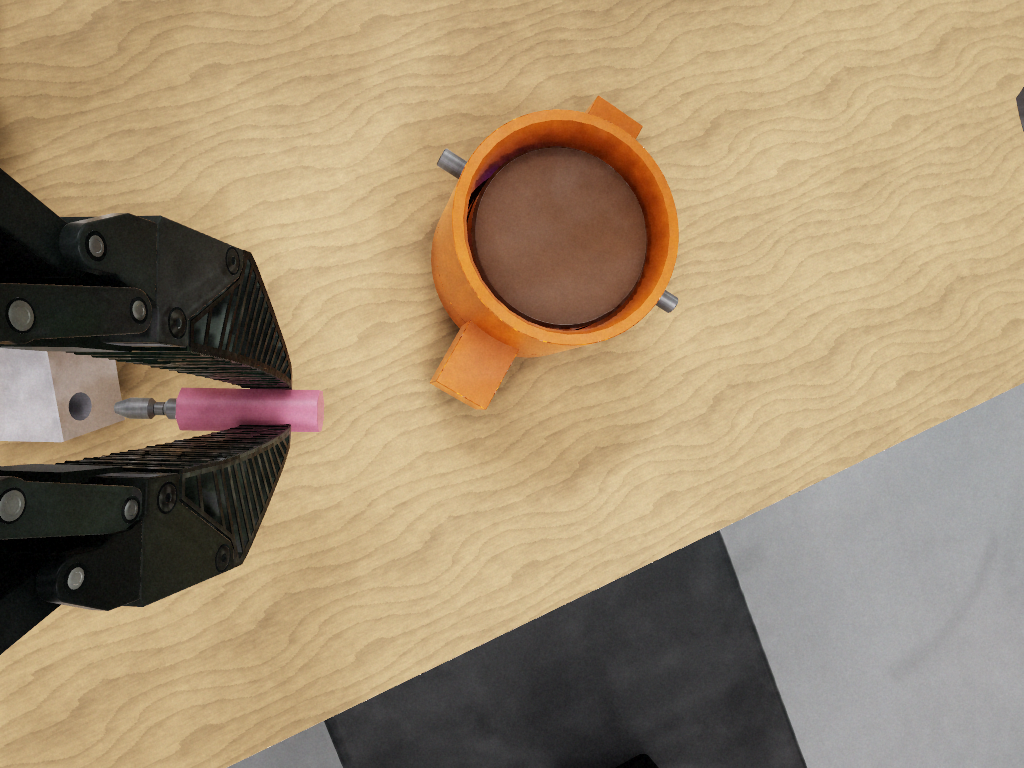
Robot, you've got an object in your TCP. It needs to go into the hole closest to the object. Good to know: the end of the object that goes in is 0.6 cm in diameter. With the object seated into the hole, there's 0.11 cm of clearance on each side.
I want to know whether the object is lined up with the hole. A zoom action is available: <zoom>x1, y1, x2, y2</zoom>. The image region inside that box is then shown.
<zoom>40, 310, 280, 550</zoom>
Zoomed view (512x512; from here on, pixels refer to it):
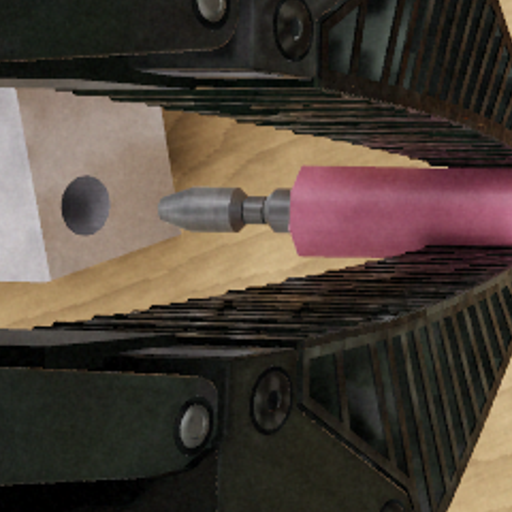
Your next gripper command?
Swing the object's rear end 18° towards the camera, pivoting on its leading end. Shift the object 3.8 mm away from the camera. Then guide it straight in.
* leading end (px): (161, 208)
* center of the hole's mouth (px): (86, 205)
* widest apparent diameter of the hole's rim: 61 px
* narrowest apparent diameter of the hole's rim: 49 px
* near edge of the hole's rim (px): (61, 205)
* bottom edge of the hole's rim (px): (85, 236)
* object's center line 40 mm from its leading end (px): (477, 213)
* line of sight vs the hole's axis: 47°
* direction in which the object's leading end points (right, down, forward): [-0.99, -0.02, -0.12]
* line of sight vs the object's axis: 67°
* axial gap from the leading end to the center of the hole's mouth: 15.2 mm
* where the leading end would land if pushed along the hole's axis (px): (62, 207)
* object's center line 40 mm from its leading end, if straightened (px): (437, 211)
